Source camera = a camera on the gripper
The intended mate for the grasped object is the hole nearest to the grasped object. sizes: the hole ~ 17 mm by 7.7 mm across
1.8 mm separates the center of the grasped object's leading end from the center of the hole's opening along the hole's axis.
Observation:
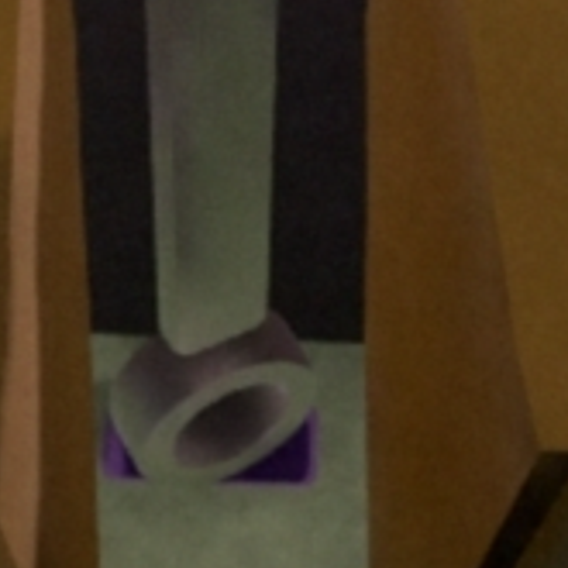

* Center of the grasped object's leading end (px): (213, 447)
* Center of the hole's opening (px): (210, 441)
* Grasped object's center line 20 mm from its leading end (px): (212, 313)
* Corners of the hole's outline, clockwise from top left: (115, 400), (310, 407), (309, 484), (108, 476)
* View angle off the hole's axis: 32 degrees
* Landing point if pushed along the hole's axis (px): (213, 458)
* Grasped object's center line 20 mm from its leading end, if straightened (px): (209, 309)
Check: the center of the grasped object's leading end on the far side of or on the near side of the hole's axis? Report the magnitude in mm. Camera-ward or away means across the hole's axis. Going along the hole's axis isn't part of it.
1.7 mm to the near side
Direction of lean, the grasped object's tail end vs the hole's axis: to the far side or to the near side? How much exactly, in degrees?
1 degree to the near side
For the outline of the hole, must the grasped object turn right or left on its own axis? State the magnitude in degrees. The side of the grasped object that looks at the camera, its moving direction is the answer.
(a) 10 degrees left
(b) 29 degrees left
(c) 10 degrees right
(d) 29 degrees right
b
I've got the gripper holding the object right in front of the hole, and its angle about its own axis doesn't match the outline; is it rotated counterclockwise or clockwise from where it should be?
It's rotated 29° counterclockwise from where it should be.
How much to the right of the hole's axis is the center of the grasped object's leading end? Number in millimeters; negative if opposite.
0.2
